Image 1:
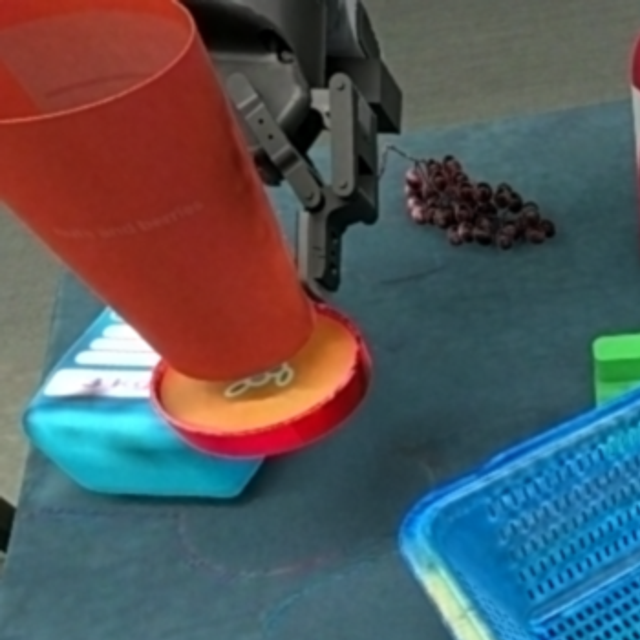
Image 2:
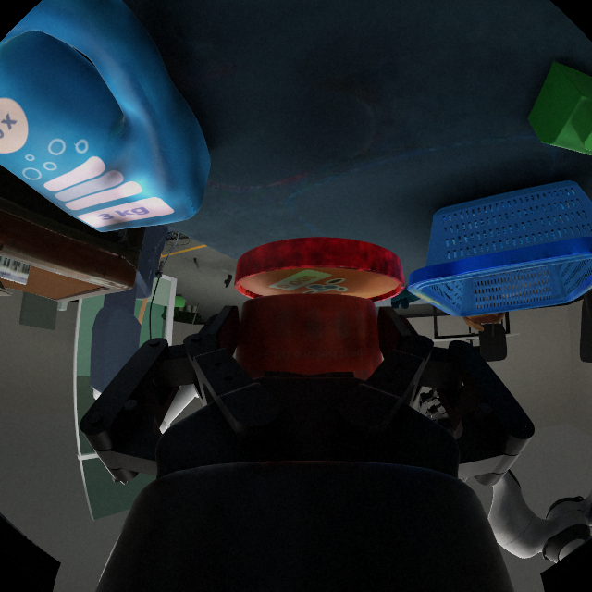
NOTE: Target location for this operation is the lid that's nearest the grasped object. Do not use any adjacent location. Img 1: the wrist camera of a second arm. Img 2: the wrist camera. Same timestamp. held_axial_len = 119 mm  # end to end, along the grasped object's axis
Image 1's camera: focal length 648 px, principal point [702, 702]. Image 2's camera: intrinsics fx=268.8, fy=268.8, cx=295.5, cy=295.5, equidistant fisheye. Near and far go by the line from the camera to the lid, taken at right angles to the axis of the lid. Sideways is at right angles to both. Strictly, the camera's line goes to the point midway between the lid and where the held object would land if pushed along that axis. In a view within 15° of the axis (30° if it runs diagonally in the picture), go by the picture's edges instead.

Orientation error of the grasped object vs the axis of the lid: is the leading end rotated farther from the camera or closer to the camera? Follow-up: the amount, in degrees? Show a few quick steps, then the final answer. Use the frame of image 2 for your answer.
If it were straight, the grasped object would be seen about 80° from end-on
It's seen about 82° from end-on
Its back end leans 82 - 80 = 2° farther from the camera, so its leading end points closer to the camera
=> 2° closer
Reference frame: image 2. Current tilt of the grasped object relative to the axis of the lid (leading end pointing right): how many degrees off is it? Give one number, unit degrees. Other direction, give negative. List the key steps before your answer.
Leading end at [308, 304]
30 mm back along its center line: [308, 352]
If it were straight, that would be at [307, 352]
The difference has a component of 0.8 px right
At about 1.6 px/mm, that's 0.8 / 1.6 = 0.5 mm
Its back end leans asin(0.5 / 30) = 1° that way, so its leading end points left
=> -1
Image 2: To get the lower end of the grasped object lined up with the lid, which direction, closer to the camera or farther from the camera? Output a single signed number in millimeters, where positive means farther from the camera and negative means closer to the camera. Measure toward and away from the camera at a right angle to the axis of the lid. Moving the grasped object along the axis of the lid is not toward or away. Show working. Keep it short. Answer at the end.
Image 2: leading end at [308, 304], lid at [319, 292]
Image 1: leading end at [240, 331], lid at [256, 362]
Let g be the gap along the axis, d the offset away from image 2's camera, and s the offset to the right in image 2
s ≈ -6.9 mm
In image 2 it looks 7.9 mm out along the axis: 0.98 g + 0.22 d = 7.9
In image 1 it looks 2.4 mm across the axis (right is positive): -0.66 d + 0.75 s = 2.4
Solving: g = 10.6 mm, d = -11.5 mm
=> 11.5
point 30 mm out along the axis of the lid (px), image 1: [221, 310]
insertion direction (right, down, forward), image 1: [0.01, 0.45, 0.89]
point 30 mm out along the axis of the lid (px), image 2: [318, 336]
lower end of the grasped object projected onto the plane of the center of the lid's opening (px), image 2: [309, 288]
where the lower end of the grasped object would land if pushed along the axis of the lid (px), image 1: [252, 349]
